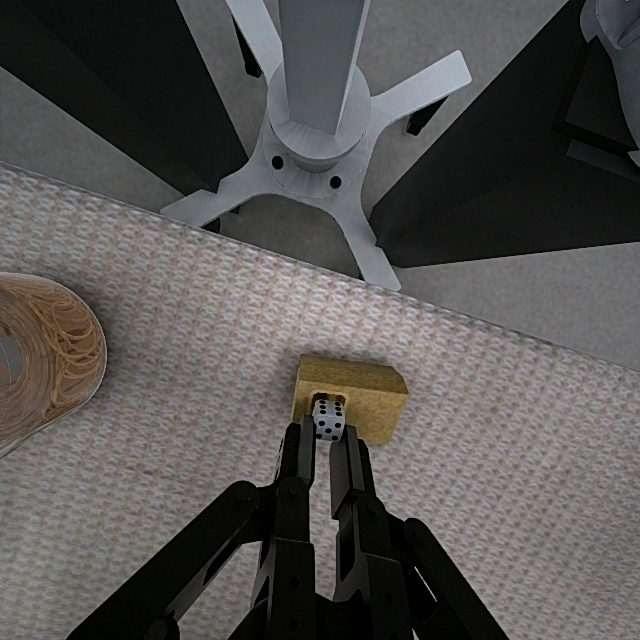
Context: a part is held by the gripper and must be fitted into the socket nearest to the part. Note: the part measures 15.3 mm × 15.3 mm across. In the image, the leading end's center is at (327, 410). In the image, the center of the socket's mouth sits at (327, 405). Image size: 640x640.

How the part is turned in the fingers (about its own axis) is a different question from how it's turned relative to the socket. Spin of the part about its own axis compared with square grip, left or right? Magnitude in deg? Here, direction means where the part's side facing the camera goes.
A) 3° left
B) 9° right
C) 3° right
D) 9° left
D

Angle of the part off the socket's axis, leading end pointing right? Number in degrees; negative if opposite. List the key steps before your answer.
Leading end at (327, 410)
10 mm back along its center line: (327, 423)
If it were straight, that would be at (327, 425)
The difference has a component of 0.5 px right
At about 2.01 px/mm, that's 0.5 / 2.01 = 0.2 mm
Its tail end leans asin(0.2 / 10) = 1° that way, so its leading end points left
Answer: -1
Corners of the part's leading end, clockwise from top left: (315, 397), (343, 400), (338, 423), (311, 419)
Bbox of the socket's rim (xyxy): [308, 391, 346, 419]
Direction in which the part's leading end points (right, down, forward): [-0.02, -0.38, 0.93]
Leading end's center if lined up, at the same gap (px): (327, 410)
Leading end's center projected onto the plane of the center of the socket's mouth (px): (326, 406)
